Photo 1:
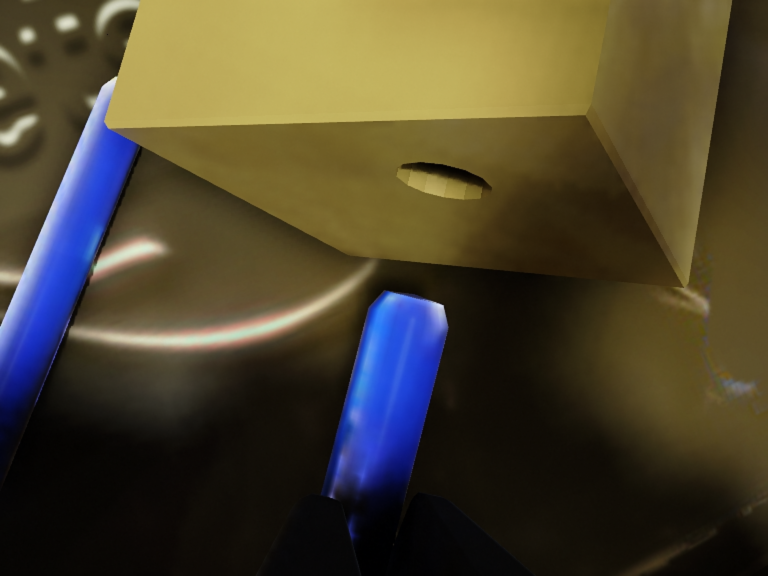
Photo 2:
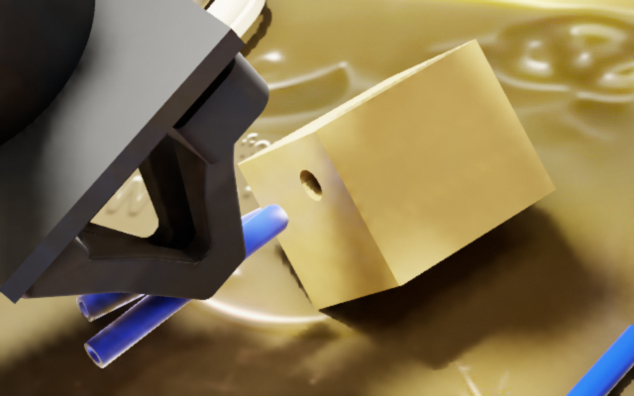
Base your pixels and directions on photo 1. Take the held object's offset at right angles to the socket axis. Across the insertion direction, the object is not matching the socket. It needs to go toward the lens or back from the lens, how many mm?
Toward the lens, 2.9 mm.
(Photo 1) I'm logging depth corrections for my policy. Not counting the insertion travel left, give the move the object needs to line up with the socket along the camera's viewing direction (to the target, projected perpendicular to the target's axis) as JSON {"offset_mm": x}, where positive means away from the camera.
{"offset_mm": -2.9}
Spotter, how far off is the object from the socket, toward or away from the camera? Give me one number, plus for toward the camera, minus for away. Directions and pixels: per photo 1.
-2.9 mm
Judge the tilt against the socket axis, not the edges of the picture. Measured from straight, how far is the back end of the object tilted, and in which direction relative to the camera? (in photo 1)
9°, away from the camera
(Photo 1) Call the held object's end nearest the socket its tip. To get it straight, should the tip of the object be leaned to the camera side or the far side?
Lean it 9° to the far side.
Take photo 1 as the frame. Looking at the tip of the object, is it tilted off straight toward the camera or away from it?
Toward
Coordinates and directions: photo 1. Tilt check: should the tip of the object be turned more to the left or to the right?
left
